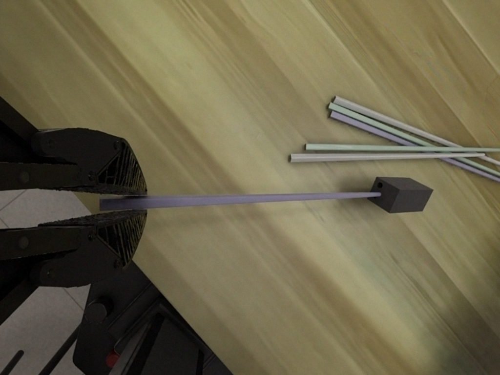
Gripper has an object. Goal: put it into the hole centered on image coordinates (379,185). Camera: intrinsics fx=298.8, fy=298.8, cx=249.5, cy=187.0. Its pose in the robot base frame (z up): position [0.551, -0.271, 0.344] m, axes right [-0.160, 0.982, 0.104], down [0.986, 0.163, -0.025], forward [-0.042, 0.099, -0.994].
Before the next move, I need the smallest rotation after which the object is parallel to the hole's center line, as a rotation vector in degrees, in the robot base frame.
[-3, -1, -1]
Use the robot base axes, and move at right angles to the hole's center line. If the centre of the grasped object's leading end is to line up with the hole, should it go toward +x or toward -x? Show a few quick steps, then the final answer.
Move toward the bottom of the picture ≈ -8.7 mm, along [0.99, 0.16, -0.02]
Move further from the camera ≈ 0.0 mm, along [0.05, -0.40, -0.92]
x: -8.7 × 0.99 + 0.0 × 0.05 = -8.6 mm
Answer: -x
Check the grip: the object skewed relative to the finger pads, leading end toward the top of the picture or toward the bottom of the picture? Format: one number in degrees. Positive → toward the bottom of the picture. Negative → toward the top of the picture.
-1
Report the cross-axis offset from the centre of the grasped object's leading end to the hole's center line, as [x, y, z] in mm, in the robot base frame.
[-8.6, -1.4, 0.1]
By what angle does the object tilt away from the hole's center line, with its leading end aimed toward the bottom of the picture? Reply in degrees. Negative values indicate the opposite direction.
-1
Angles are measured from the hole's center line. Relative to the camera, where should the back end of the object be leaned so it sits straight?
Toward the camera
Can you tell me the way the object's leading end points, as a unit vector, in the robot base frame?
[-0.18, 0.92, -0.34]
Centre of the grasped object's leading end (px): (379, 194)
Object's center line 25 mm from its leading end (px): (360, 194)
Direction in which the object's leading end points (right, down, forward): [0.90, -0.01, 0.44]
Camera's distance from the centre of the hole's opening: 31.6 cm
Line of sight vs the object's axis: 41 degrees
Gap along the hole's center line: 0.2 mm
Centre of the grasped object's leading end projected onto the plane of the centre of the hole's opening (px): (379, 194)
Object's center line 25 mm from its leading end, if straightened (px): (362, 194)
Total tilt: 4 degrees
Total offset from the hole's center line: 8.7 mm
